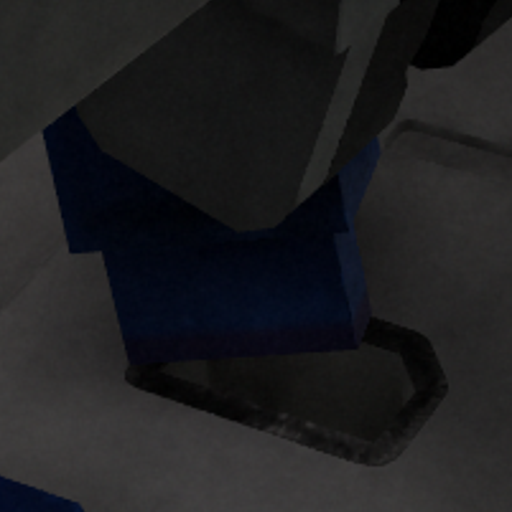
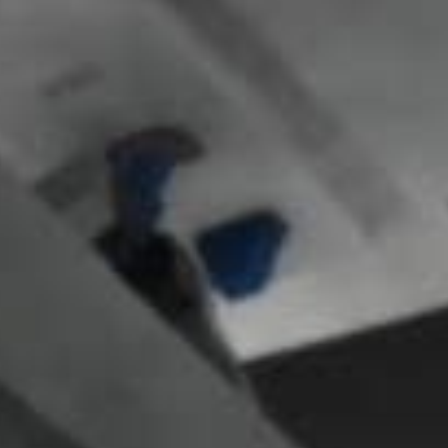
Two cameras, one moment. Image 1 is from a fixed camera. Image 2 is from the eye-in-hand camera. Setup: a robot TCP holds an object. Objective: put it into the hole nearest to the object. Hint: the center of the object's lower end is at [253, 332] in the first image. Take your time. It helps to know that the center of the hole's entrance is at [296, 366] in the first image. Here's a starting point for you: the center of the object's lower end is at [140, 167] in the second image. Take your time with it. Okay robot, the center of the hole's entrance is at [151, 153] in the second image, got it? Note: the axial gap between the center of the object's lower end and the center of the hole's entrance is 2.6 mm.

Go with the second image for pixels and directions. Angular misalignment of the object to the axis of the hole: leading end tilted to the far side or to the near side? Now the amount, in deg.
2° to the near side
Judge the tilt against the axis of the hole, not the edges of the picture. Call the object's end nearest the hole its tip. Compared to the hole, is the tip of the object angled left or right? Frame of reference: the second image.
Right.
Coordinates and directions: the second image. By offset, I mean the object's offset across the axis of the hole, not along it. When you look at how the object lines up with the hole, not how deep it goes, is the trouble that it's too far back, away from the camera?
Yes
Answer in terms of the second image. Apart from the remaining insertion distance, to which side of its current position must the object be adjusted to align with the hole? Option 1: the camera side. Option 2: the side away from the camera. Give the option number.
1
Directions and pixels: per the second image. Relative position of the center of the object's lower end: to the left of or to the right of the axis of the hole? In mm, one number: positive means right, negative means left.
-2
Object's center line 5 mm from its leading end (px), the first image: [241, 274]
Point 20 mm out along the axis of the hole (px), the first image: [274, 161]
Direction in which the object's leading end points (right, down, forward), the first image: [0.24, 0.82, 0.53]
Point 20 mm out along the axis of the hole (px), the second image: [142, 226]
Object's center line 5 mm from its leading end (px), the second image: [132, 184]
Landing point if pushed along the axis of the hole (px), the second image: [141, 158]
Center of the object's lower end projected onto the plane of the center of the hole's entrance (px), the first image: [256, 357]
